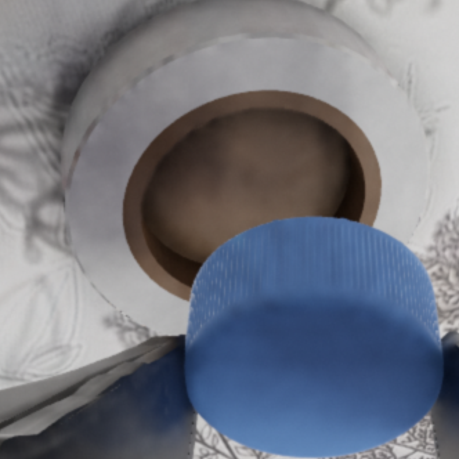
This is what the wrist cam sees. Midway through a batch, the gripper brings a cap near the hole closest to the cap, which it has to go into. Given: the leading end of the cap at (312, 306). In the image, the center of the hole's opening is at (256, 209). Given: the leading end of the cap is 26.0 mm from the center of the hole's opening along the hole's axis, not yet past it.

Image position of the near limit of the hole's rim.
(220, 115)
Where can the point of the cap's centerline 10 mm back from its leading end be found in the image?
(313, 364)
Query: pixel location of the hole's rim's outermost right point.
(363, 171)
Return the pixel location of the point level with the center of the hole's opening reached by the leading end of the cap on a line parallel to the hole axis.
(271, 198)
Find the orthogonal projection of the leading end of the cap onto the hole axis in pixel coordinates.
(294, 319)
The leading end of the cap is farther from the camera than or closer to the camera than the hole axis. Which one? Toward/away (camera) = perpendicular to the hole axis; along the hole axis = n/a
closer
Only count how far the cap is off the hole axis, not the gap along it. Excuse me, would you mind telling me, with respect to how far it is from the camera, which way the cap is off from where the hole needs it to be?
Too near the camera
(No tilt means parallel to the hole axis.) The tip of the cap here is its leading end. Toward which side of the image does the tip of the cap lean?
Right
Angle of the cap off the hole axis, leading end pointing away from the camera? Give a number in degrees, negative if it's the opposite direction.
-1
